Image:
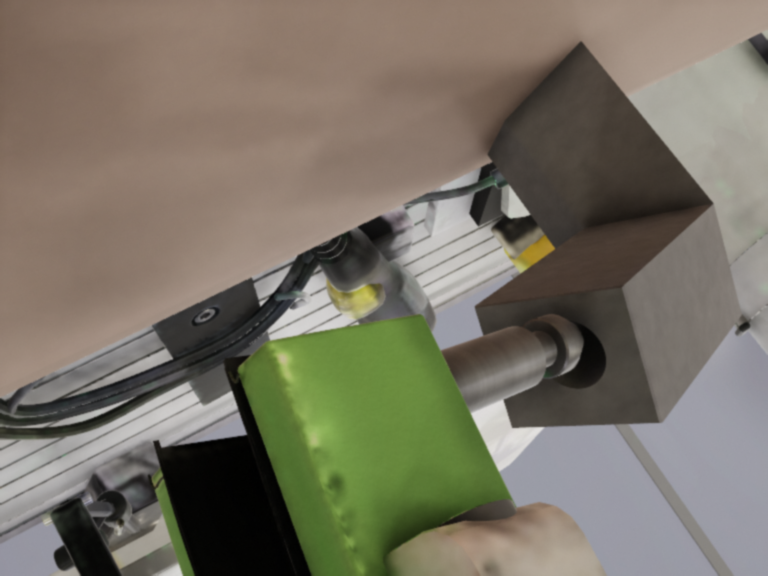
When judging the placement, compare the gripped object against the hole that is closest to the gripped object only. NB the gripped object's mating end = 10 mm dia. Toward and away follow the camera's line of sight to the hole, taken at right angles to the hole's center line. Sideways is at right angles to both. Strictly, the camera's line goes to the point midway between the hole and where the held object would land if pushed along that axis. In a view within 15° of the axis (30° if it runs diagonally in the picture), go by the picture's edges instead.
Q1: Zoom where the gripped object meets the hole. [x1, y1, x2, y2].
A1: [450, 220, 750, 520]
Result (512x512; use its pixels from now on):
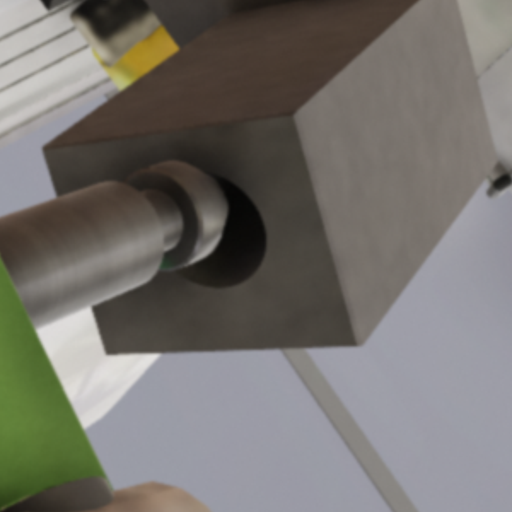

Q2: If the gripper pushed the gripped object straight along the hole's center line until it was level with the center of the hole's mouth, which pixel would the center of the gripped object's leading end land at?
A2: (208,196)

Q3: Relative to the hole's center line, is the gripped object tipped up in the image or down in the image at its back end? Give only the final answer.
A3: Up

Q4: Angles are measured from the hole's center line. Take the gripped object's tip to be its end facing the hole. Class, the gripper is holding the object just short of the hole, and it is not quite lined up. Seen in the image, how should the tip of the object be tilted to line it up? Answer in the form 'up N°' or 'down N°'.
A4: up 12°

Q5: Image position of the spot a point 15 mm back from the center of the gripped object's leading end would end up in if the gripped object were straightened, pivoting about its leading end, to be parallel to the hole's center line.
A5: (133,265)

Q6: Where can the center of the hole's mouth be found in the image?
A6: (205,230)

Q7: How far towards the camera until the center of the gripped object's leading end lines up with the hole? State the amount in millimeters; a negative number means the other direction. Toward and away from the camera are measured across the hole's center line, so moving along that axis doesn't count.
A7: -3

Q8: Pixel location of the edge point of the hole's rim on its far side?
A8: (168,264)

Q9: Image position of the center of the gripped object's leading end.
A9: (201,202)

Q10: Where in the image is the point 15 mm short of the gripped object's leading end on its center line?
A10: (110,237)

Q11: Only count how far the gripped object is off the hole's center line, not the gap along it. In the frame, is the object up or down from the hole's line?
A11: It's up from the line in the frame.
